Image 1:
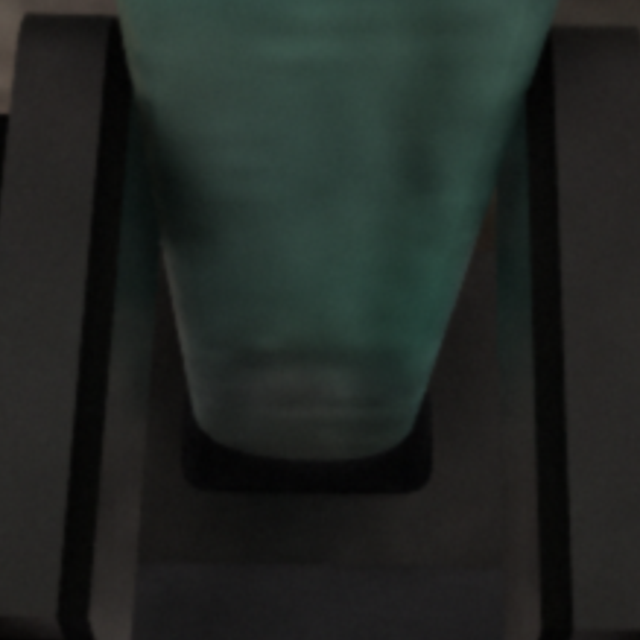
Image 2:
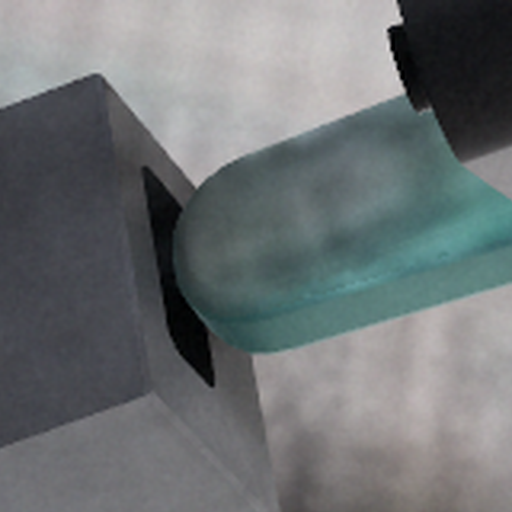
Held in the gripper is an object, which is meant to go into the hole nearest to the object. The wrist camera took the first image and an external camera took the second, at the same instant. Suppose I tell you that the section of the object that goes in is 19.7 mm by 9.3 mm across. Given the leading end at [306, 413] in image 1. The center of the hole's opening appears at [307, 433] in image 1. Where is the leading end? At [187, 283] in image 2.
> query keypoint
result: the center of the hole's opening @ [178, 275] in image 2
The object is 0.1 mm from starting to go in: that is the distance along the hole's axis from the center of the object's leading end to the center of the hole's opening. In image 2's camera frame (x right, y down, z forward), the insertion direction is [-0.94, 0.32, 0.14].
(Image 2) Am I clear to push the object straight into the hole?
No. Move the object 0.9 mm toward the top of the picture and 1.4 mm toward the viewer. Then guide it straight in.
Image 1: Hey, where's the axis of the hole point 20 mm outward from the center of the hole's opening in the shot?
[309, 346]
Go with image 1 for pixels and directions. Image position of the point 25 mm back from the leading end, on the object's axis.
[313, 298]
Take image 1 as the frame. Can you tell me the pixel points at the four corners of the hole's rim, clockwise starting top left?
[183, 373], [431, 376], [432, 493], [180, 491]
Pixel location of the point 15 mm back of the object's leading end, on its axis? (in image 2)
[339, 230]
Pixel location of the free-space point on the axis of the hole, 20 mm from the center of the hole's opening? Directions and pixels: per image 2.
[382, 201]
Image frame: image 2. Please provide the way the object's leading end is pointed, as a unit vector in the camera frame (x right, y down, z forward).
[-0.94, 0.31, 0.14]
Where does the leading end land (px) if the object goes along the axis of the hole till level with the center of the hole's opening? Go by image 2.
[186, 283]
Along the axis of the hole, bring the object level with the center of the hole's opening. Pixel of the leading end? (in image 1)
[306, 414]
